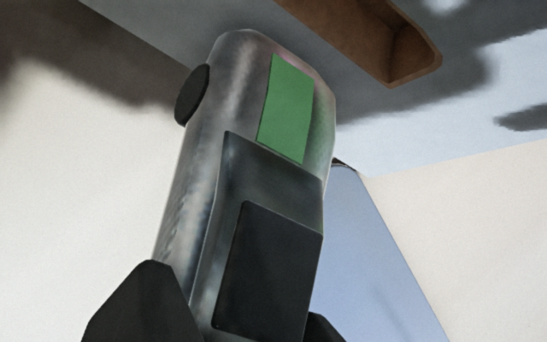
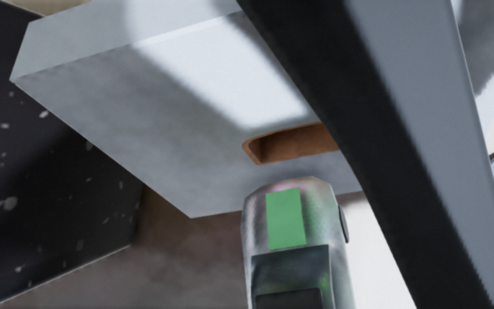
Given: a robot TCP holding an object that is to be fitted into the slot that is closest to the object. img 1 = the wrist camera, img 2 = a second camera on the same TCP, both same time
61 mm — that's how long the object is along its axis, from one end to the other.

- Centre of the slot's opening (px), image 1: (367,30)
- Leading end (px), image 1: (281,54)
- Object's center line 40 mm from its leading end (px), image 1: (215,317)
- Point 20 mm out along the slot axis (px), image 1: (347,149)
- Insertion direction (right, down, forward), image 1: [0.19, -0.90, 0.39]
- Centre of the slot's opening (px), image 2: (303,141)
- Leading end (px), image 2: (285,182)
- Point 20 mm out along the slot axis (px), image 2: (314,223)
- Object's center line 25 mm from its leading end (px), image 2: (299,285)
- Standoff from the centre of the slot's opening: 5 mm
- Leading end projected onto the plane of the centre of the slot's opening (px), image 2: (284,166)
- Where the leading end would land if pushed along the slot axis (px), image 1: (287,28)
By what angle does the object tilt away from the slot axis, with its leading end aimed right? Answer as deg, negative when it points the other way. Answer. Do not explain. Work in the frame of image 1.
1.3
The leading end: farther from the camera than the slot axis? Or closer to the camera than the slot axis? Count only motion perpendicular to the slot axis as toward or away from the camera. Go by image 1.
Farther
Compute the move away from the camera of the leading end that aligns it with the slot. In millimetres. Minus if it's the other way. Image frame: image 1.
-3
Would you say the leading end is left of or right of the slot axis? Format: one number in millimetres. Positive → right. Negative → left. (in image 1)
-12
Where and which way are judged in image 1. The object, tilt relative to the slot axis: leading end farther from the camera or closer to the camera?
Closer
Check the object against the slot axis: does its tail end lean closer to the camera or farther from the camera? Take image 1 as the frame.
Farther
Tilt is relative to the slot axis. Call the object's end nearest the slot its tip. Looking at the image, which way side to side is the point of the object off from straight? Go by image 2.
Left
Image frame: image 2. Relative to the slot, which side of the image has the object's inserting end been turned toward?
Left
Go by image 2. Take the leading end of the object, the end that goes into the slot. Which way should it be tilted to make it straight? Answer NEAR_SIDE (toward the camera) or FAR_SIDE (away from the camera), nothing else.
FAR_SIDE
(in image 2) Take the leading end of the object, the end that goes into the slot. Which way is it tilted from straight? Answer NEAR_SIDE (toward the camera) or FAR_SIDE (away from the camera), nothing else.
NEAR_SIDE
